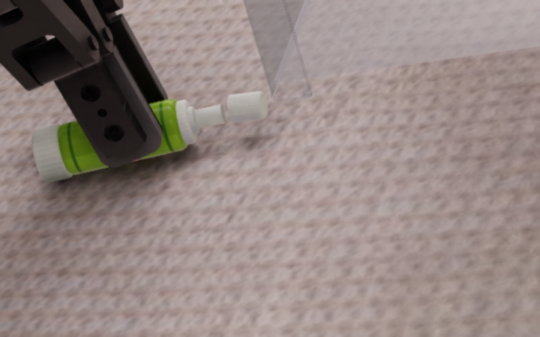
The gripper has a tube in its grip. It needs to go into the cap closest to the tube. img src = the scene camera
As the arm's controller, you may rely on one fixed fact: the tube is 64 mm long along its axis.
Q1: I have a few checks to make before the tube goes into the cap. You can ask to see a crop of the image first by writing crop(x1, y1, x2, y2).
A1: crop(150, 70, 250, 170)
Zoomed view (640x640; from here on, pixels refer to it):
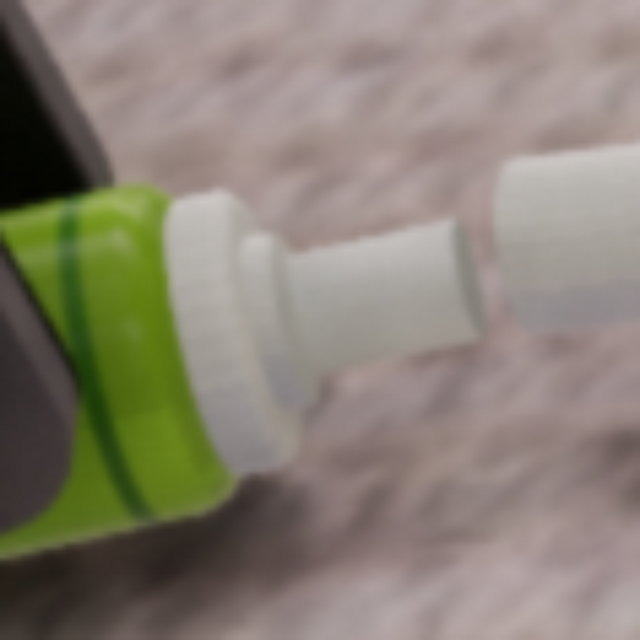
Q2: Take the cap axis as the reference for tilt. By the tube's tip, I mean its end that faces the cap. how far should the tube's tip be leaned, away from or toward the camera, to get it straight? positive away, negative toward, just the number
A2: -9°
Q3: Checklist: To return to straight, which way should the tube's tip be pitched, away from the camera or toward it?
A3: The tip should be pitched 9° toward the camera.
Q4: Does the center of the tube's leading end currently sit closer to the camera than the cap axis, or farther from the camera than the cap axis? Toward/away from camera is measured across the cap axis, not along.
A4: closer
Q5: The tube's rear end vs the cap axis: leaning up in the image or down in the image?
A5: down
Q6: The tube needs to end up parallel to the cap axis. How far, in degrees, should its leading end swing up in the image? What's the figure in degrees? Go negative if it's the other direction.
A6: -6
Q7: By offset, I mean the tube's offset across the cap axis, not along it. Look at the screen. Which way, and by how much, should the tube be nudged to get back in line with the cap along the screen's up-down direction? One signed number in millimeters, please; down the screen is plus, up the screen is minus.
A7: -1.3 mm
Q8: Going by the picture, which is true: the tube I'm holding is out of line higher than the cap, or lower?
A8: lower
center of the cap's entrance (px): (524, 246)
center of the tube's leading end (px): (469, 278)
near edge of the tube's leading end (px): (459, 279)
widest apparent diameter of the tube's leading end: 123 px
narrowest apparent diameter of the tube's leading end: 20 px
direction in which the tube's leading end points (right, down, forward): [0.96, -0.22, -0.15]
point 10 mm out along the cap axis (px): (343, 269)
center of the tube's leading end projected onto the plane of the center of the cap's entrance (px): (514, 273)
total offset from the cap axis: 2.6 mm
